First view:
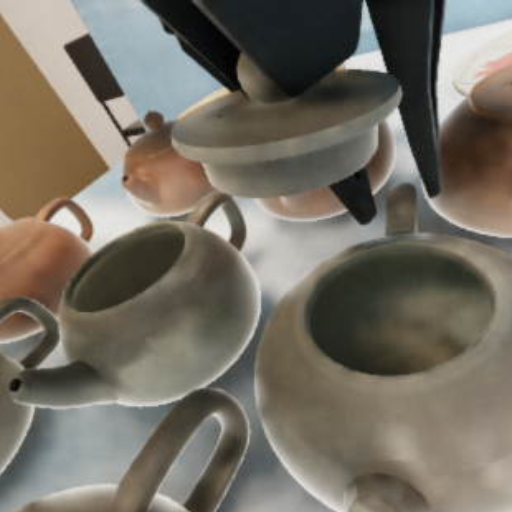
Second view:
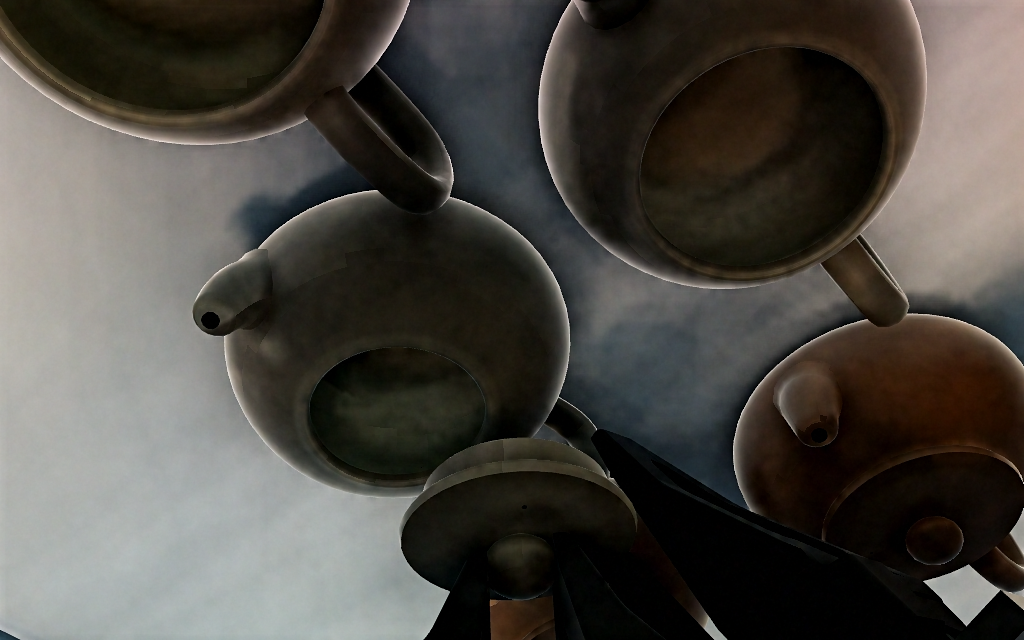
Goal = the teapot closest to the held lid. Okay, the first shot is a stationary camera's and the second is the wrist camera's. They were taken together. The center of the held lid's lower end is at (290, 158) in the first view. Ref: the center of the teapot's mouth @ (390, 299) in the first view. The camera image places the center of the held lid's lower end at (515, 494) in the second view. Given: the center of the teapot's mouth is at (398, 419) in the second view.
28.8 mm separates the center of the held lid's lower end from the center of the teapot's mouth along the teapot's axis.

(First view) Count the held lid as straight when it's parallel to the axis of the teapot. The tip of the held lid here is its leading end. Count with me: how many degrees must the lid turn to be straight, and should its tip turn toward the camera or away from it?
2.2 degrees, away from the camera.
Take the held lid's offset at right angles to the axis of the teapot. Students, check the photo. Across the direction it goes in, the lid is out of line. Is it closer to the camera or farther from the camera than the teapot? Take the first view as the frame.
Farther
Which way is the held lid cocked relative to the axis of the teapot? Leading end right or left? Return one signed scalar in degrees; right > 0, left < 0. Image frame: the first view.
-7.3
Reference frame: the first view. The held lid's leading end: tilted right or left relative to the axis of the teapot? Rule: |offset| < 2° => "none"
left
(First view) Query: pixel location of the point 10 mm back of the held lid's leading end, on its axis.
(281, 105)
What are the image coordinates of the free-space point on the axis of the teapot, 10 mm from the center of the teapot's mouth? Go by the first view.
(386, 265)
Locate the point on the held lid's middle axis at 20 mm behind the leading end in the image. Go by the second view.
(522, 587)
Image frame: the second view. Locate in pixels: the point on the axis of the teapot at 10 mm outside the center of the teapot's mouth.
(397, 451)
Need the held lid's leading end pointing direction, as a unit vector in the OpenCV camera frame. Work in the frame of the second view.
[-0.05, -0.70, 0.71]
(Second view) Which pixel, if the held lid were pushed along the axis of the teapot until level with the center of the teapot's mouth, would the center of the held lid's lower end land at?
(506, 395)
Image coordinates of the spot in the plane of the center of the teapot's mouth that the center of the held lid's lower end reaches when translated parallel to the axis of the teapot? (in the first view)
(322, 259)
